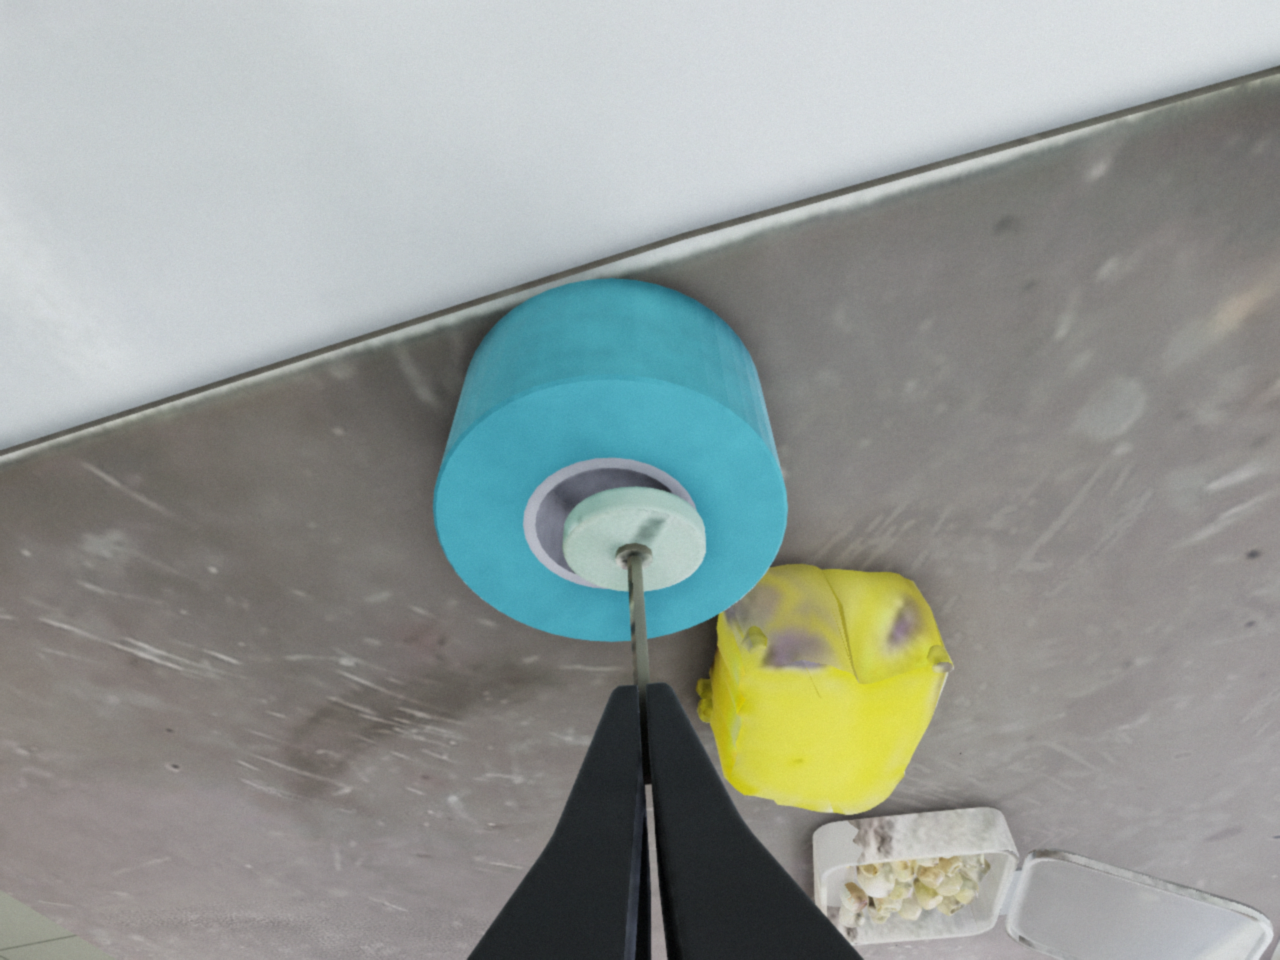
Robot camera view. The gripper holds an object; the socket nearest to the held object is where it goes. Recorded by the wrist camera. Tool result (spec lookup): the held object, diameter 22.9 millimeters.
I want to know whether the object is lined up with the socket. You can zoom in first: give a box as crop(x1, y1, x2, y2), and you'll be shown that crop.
crop(400, 360, 820, 780)
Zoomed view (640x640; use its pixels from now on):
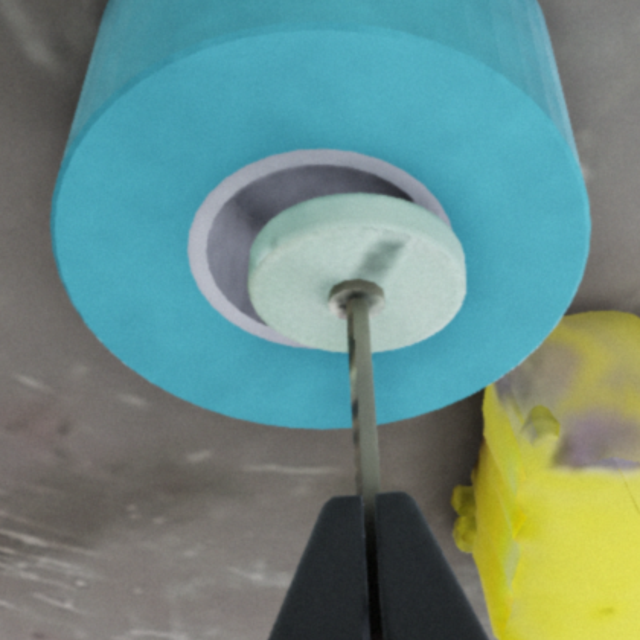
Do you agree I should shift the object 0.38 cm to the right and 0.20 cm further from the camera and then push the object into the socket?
Not yet. That move goes the wrong way. Swing the object's back end 11 degrees nearer to the camera, pivoting on its leading end. Shift the object 0.38 cm to the left and 0.20 cm further from the camera. Then guide it straight in.
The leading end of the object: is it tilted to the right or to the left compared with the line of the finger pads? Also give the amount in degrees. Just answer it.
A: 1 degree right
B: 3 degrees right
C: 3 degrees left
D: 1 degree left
B
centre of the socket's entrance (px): (321, 255)
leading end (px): (357, 259)
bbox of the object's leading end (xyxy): [249, 190, 464, 319]
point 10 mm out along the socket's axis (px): (320, 320)
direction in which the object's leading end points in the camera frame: [0.00, -0.76, 0.65]
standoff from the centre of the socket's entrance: 0.28 cm
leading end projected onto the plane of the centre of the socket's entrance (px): (356, 241)
